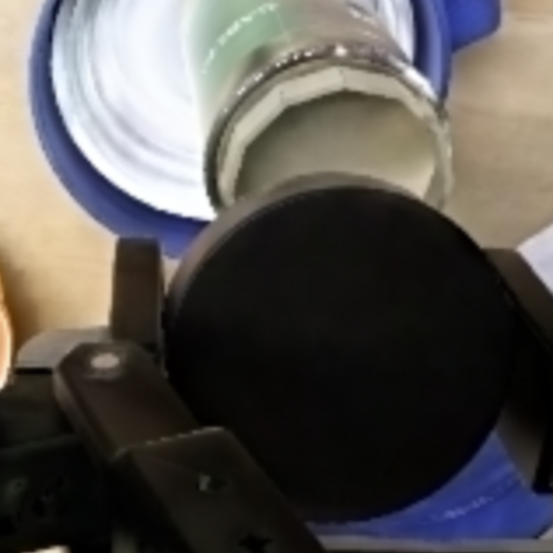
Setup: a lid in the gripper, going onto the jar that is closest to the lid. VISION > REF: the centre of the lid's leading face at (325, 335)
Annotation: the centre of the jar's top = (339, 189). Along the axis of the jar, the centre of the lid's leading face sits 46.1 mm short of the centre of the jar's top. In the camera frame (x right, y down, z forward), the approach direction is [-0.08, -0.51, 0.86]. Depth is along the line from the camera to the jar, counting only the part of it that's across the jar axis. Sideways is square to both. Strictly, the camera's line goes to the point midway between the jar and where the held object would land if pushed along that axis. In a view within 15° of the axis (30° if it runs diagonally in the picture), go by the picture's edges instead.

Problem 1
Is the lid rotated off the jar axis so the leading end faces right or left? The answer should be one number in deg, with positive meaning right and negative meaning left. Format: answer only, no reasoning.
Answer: -6
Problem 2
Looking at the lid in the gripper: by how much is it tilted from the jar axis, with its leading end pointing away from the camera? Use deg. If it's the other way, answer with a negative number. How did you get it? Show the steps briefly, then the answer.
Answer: Leading end at (325, 335)
10 mm back along its center line: (338, 356)
If it were straight, that would be at (338, 377)
The difference has a component of 17.3 px closer to the camera
At about 5.45 px/mm, that's 17.3 / 5.45 = 3.2 mm
Its rear end leans asin(3.2 / 10) = 19° that way, so its leading end points farther from the camera
Answer: 19
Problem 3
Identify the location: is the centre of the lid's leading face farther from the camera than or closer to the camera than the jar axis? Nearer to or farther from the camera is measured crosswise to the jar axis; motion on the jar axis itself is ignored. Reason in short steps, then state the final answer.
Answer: Leading end at (325, 335), jar at (339, 189)
Gap along the axis ≈ 46.1 mm
Pushed straight on, it lands at (279, 189)
Its miss has a component of 20.8 px closer to the camera
Scale that way ≈ 4.55 px/mm
Offset = 20.8 / 4.55 = 4.6 mm
Answer: closer
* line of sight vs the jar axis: 31°
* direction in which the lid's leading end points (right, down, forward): [-0.06, -0.19, 0.98]
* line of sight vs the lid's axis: 20°
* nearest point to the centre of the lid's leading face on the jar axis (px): (400, 334)
